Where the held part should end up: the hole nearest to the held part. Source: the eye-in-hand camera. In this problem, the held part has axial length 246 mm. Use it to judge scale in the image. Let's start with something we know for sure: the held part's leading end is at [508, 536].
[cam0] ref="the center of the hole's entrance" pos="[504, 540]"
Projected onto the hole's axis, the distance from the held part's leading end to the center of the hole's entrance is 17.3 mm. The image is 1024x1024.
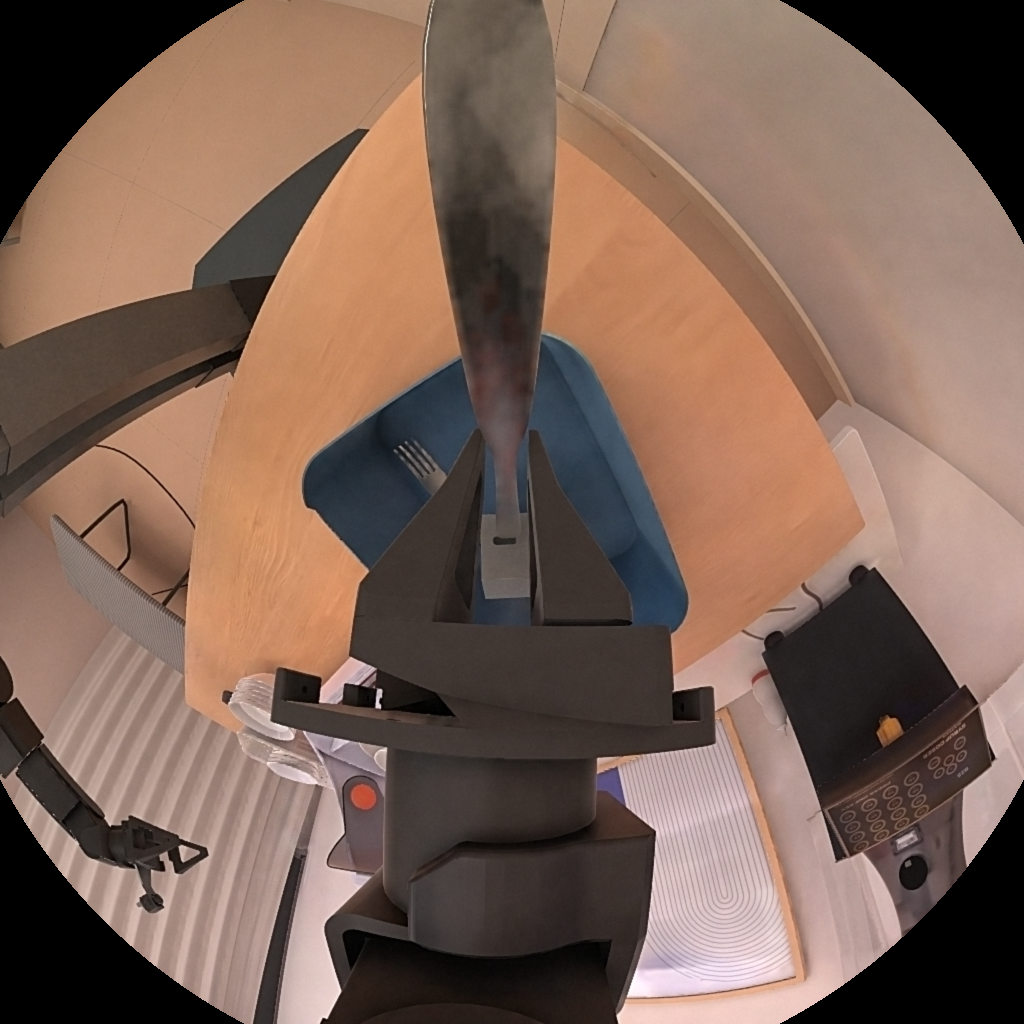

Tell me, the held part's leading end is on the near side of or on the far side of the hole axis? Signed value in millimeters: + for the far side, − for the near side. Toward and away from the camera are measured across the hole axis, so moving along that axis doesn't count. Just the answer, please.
-5.4

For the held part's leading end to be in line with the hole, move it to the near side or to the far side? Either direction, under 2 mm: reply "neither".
Far side
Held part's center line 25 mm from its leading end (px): [508, 525]
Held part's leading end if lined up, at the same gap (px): [504, 528]

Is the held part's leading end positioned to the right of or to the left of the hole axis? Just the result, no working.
Right

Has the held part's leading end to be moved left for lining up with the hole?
Yes
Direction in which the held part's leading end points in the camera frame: [0.00, 0.30, 0.95]

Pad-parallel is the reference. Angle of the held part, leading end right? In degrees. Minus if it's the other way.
-0.6

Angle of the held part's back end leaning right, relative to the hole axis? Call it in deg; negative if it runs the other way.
-0.6

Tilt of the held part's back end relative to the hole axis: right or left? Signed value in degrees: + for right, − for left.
-0.6

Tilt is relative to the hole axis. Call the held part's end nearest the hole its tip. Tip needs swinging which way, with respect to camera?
Toward the camera.

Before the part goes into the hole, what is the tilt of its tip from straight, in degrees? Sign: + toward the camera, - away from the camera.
-11.8°
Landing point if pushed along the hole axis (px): [509, 547]
